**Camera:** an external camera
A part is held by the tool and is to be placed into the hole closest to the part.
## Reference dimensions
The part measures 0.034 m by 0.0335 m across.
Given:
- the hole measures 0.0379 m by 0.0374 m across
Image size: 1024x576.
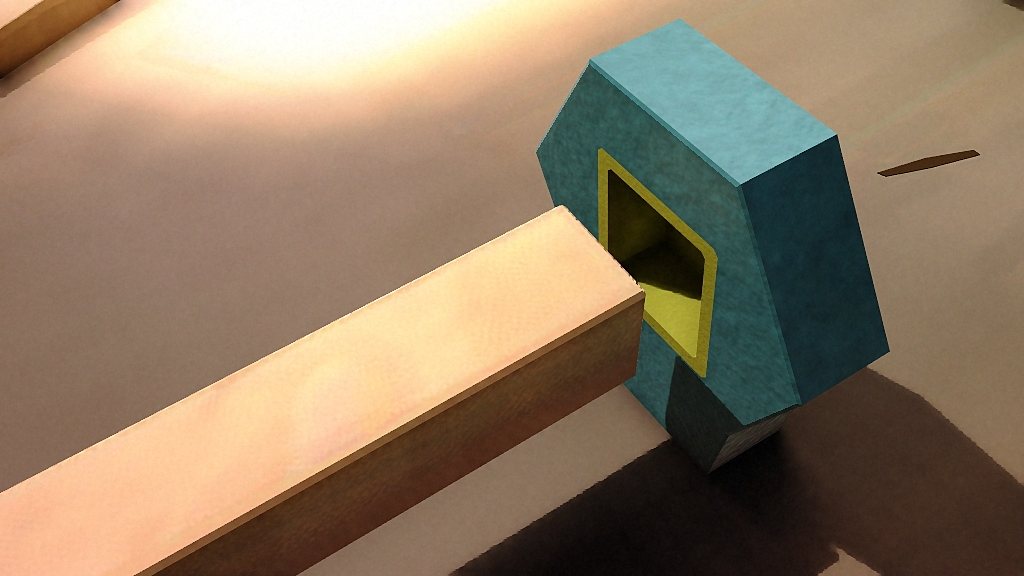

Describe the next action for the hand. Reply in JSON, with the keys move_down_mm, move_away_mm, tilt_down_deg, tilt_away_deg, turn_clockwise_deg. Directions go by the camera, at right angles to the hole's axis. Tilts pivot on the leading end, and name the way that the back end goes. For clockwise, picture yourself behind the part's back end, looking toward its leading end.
{"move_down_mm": 0.4, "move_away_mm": 0.1, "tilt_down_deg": -1, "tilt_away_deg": 0, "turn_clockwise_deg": -5}

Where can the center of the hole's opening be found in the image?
(652, 264)

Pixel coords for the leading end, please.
(600, 290)

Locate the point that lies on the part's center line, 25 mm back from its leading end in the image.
(515, 337)

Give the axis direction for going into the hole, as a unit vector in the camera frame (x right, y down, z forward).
[0.84, -0.43, 0.33]

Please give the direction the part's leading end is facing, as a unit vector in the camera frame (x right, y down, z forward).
[0.83, -0.44, 0.33]

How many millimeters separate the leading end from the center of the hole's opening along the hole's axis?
15.5 mm

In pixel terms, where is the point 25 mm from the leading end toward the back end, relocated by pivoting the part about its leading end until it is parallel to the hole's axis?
(514, 336)

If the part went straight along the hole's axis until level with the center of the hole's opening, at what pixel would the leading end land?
(651, 263)
